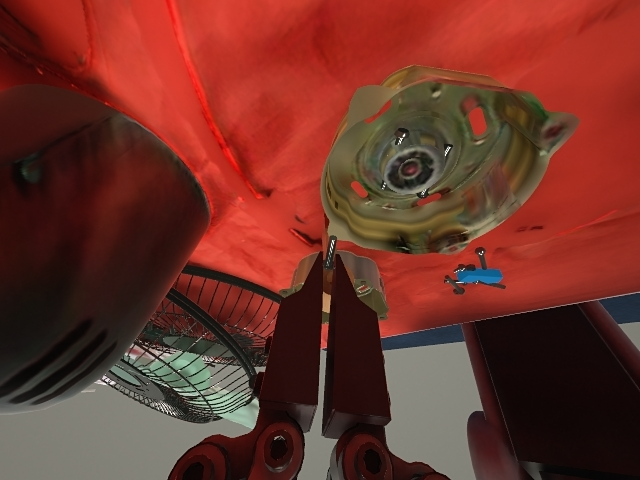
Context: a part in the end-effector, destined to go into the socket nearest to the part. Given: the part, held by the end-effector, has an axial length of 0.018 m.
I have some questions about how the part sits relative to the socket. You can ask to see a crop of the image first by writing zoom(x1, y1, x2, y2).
zoom(280, 200, 380, 300)
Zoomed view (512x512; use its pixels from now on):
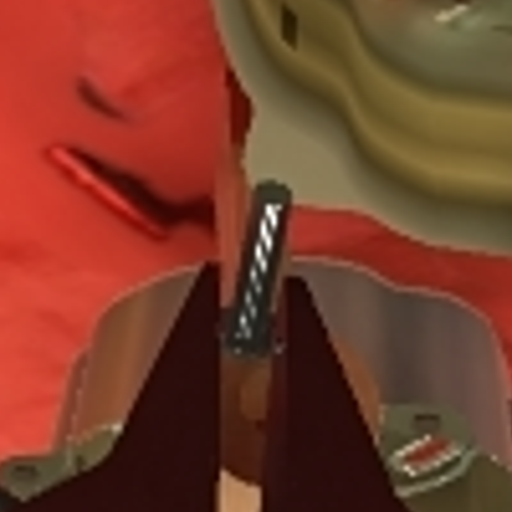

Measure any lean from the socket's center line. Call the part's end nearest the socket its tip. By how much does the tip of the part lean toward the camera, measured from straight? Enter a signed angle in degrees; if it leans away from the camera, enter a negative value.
11°

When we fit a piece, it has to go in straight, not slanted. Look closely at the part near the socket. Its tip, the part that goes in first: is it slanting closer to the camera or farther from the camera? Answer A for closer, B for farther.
A

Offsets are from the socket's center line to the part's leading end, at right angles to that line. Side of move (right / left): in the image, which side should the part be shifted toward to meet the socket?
Right

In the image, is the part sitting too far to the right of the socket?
No

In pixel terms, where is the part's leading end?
x=243, y=345

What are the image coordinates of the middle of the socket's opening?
x=282, y=400

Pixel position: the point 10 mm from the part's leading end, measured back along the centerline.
x=259, y=263

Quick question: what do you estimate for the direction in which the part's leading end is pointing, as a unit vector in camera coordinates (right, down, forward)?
[-0.11, 0.77, 0.63]

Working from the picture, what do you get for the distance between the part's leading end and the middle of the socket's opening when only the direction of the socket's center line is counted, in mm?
9.3

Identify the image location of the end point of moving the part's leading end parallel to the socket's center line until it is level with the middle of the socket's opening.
x=234, y=398

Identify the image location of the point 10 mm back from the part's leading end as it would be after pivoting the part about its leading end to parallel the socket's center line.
x=255, y=279

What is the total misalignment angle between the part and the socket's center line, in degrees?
11
